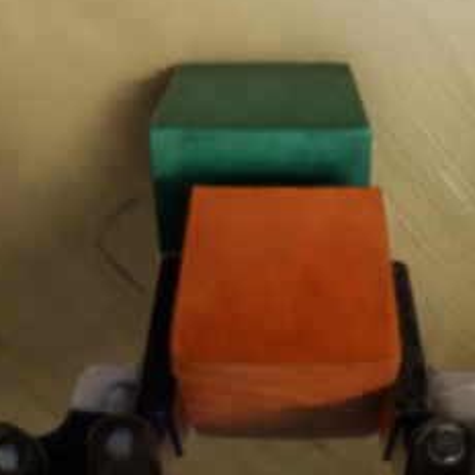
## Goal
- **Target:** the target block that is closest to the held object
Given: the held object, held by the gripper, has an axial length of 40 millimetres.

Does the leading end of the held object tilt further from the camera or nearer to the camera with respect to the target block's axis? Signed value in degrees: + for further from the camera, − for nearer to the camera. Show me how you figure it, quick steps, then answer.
If it were straight, the held object would be seen about 33° from end-on
It's seen about 53° from end-on
Its back end leans 53 - 33 = 20° further from the camera, so its leading end points nearer to the camera
Answer: -20

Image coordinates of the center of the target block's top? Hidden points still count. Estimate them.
(261, 226)

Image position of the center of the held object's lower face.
(287, 243)

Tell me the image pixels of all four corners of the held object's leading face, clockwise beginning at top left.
(191, 184), (382, 184), (366, 289), (208, 289)

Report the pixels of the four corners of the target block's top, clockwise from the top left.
(145, 128), (374, 127), (363, 307), (165, 306)

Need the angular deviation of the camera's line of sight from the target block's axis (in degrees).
32 degrees

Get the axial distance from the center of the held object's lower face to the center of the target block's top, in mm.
7.6 mm

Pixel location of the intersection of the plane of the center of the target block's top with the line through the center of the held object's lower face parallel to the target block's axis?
(287, 226)
